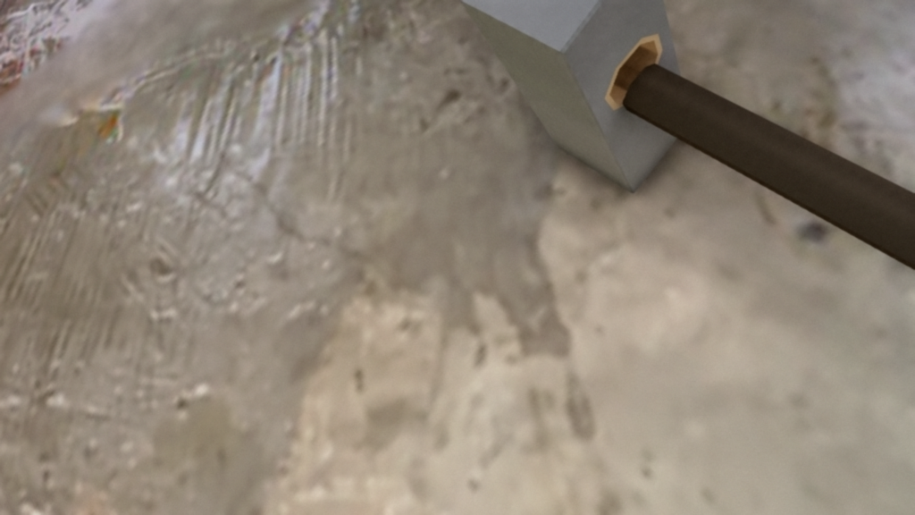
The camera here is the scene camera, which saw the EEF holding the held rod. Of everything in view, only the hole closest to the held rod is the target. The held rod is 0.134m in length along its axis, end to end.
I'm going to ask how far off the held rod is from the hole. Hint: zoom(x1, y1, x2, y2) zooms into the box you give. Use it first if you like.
zoom(580, 0, 810, 230)
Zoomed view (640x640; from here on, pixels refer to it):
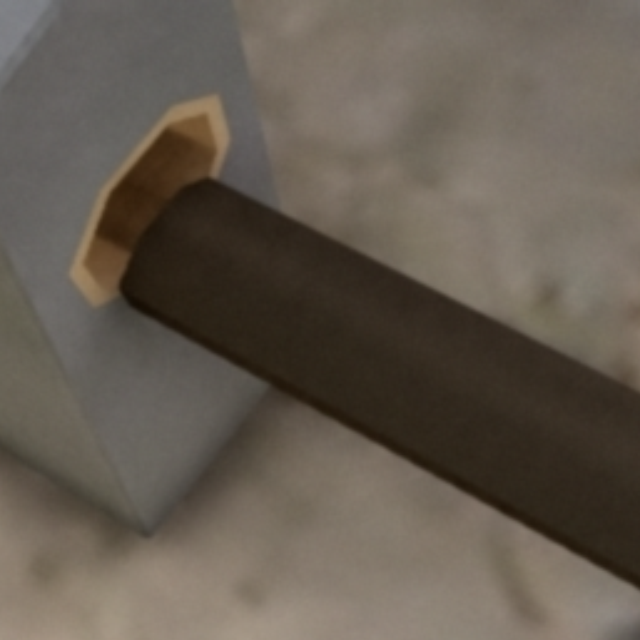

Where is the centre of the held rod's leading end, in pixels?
(166, 244)

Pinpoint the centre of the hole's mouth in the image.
(151, 207)

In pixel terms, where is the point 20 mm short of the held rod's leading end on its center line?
(395, 366)

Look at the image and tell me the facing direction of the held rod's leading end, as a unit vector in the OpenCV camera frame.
[-0.69, -0.55, 0.46]

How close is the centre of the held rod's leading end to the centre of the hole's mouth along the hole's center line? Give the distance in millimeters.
0 mm

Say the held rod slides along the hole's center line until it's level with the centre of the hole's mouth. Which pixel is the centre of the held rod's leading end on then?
(162, 242)

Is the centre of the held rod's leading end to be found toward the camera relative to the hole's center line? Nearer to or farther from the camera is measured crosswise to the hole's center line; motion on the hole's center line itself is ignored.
no

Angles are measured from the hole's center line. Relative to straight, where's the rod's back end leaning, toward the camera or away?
It's leaning away from the camera.

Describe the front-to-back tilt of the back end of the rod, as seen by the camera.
Leaning away from the camera
